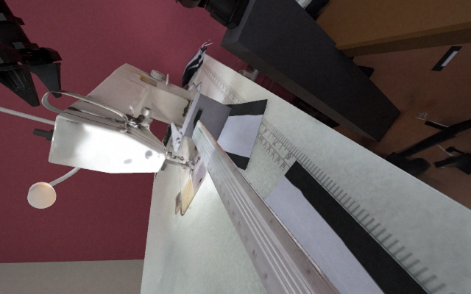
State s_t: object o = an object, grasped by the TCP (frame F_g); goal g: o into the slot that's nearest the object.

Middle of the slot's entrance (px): (196, 119)
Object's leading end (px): (195, 128)
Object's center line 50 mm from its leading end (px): (202, 140)
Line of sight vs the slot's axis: 17 degrees
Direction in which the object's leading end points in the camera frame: [-0.37, -0.37, 0.85]
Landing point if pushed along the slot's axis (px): (192, 124)

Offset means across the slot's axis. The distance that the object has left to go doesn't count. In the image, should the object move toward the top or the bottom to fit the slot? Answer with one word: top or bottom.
top

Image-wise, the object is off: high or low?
Low
